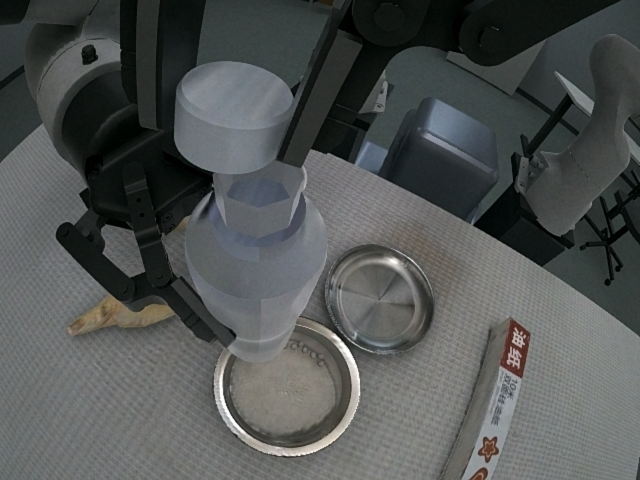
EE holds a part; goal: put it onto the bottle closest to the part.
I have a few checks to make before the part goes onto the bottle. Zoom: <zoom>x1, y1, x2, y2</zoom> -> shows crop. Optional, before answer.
<zoom>160, 50, 370, 260</zoom>
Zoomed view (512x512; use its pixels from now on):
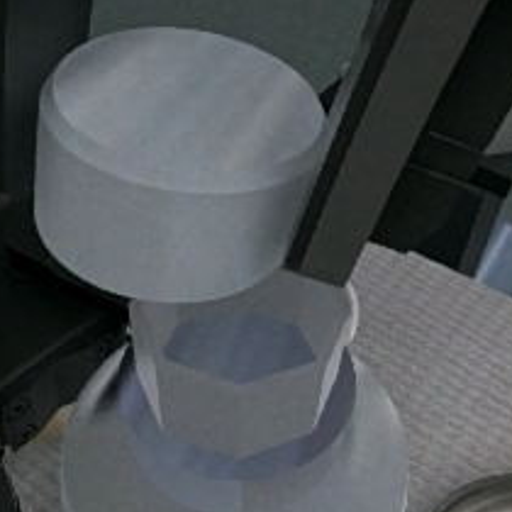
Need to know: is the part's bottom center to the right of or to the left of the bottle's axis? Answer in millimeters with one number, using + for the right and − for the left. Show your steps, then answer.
Bottom at (165, 207), bottle at (240, 303)
Gap along the axis ≈ 5.7 mm
Pushed straight on, it lands at (166, 242)
Its miss has a component of 73.2 px to the left
Scale that way ≈ 8.31 px/mm
Offset = 73.2 / 8.31 = 8.8 mm
So: -8.8
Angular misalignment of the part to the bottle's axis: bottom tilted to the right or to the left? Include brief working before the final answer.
Bottom at (165, 207)
10 mm back along its center line: (179, 139)
If it were straight, that would be at (163, 138)
The difference has a component of 15.6 px to the right
At about 9.04 px/mm, that's 15.6 / 9.04 = 1.7 mm
Its upper end leans asin(1.7 / 10) = 10° that way, so its bottom points to the left
So: Left
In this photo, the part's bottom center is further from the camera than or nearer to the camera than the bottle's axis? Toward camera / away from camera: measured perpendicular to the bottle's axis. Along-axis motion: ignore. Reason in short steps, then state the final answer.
Bottom at (165, 207), bottle at (240, 303)
Gap along the axis ≈ 5.7 mm
Pushed straight on, it lands at (166, 242)
Its miss has a component of 63.2 px further from the camera
Scale that way ≈ 5.78 px/mm
Offset = 63.2 / 5.78 = 10.9 mm
So: Further
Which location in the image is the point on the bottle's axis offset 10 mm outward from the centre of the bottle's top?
(243, 239)
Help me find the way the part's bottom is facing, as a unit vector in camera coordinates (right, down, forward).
[-0.35, 0.50, 0.79]
